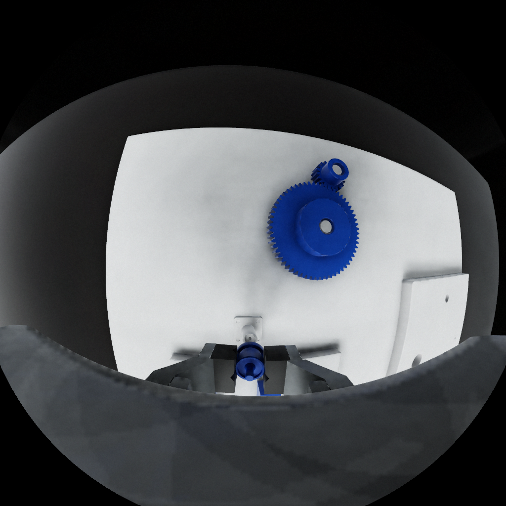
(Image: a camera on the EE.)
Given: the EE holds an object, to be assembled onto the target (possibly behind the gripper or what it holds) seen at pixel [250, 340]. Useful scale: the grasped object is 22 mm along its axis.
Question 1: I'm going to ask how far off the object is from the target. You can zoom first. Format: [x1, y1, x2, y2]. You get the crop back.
[200, 310, 300, 410]
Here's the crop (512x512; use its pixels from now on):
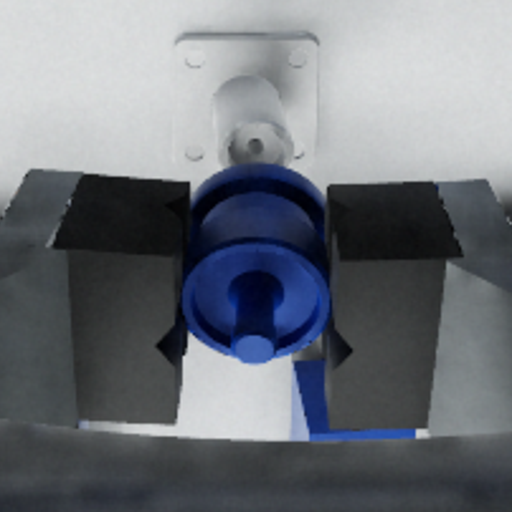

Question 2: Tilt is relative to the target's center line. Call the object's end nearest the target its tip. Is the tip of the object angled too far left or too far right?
Too far right

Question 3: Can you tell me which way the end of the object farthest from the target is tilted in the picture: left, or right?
Left

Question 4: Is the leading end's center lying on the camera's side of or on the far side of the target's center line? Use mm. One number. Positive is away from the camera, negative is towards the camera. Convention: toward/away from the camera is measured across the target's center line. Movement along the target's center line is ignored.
+3.5

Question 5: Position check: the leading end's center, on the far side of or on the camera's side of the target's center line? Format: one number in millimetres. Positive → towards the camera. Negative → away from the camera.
-3.5

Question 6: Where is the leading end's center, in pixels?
x=258, y=224

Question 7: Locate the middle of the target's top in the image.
x=256, y=154

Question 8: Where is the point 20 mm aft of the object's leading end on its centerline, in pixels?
x=254, y=335

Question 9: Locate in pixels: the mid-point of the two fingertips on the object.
x=257, y=239

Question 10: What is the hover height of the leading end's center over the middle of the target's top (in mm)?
9.7 mm

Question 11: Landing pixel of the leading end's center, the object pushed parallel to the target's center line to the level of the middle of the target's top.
x=250, y=184
